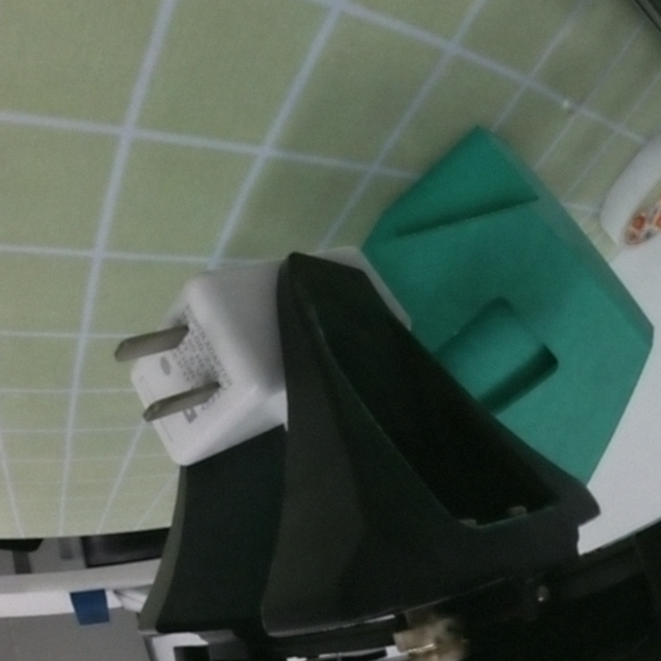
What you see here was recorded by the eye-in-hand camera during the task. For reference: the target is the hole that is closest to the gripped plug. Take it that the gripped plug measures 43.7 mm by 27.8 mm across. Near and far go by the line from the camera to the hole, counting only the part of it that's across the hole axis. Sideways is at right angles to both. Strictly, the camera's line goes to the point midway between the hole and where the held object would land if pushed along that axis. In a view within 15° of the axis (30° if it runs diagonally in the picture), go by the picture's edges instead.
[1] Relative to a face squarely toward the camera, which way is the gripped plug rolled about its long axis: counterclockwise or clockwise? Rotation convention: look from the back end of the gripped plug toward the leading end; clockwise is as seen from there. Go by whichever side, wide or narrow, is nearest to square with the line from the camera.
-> counterclockwise

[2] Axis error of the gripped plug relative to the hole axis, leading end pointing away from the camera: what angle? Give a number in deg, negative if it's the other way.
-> -1

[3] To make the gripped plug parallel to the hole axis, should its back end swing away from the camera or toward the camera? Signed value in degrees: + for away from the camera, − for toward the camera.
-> -1

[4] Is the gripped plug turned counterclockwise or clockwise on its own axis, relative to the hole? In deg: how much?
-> 2° clockwise

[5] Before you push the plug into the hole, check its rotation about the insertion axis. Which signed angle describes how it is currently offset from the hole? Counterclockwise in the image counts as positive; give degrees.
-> -2°

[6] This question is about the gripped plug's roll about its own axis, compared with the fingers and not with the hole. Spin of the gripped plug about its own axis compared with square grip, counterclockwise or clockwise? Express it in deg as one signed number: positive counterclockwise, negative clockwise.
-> -1

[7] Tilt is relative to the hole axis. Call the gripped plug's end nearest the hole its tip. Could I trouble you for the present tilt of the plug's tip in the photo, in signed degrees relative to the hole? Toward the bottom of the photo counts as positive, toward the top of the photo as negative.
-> +4°

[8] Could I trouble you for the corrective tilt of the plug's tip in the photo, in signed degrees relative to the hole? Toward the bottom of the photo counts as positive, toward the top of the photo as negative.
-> -4°

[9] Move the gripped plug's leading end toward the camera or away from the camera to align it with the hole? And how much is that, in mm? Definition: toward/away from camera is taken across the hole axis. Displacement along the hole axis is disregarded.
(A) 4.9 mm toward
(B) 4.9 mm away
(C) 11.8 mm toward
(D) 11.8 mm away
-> C

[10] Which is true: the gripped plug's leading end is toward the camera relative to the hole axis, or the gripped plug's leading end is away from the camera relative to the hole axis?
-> away

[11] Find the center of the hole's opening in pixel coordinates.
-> (478, 372)

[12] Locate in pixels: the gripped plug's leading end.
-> (340, 328)

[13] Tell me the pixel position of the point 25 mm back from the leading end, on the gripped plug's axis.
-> (276, 350)

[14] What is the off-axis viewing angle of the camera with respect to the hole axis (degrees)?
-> 30

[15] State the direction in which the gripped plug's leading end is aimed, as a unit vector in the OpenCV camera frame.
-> [0.66, -0.05, 0.75]

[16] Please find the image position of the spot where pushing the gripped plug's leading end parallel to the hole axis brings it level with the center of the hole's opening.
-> (390, 304)
